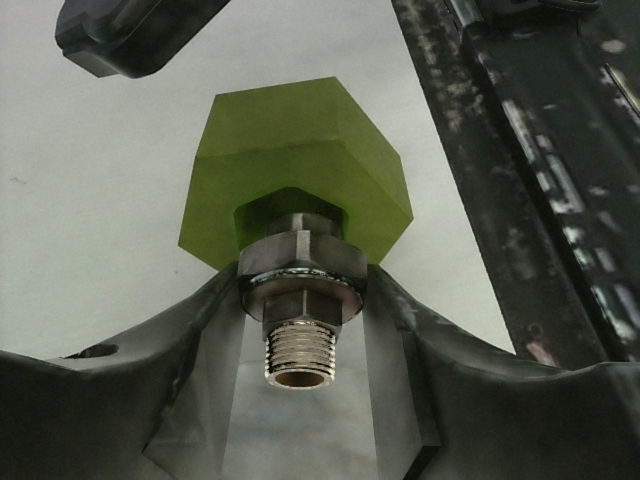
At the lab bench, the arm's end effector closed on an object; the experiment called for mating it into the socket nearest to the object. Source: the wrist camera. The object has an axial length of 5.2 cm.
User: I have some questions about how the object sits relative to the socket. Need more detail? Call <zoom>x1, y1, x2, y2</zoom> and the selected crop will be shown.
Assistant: <zoom>100, 40, 470, 410</zoom>
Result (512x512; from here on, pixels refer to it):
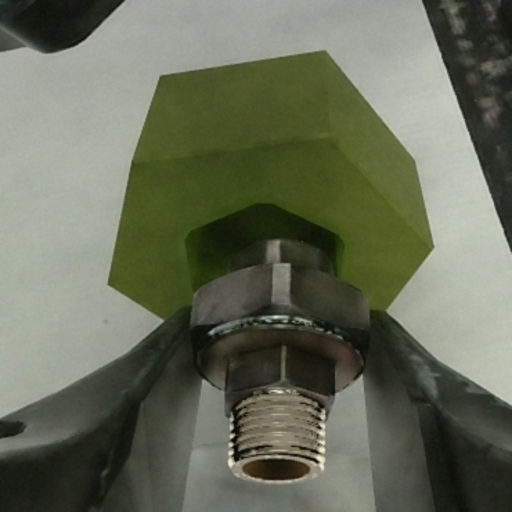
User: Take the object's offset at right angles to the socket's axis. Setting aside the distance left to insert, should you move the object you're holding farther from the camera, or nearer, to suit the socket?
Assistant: Farther
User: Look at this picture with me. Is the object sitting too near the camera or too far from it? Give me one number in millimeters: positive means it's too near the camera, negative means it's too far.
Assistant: +5 mm
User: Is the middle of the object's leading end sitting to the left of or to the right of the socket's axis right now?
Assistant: right
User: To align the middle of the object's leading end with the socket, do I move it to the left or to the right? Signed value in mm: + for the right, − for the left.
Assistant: -5
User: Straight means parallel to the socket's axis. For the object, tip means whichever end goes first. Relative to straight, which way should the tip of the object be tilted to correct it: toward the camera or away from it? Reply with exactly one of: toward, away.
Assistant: away
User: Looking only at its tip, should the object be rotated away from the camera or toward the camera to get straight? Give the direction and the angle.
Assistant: Away from the camera, 6°
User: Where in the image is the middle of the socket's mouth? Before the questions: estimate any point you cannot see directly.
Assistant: (265, 268)
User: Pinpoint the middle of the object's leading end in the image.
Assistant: (282, 269)
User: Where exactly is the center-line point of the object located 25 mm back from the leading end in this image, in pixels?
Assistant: (280, 355)
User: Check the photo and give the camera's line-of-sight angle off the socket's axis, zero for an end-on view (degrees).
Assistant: 47
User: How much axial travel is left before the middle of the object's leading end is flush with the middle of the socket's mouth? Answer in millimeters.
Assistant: 5 mm
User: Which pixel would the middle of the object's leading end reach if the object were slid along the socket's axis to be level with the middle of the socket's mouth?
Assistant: (283, 255)
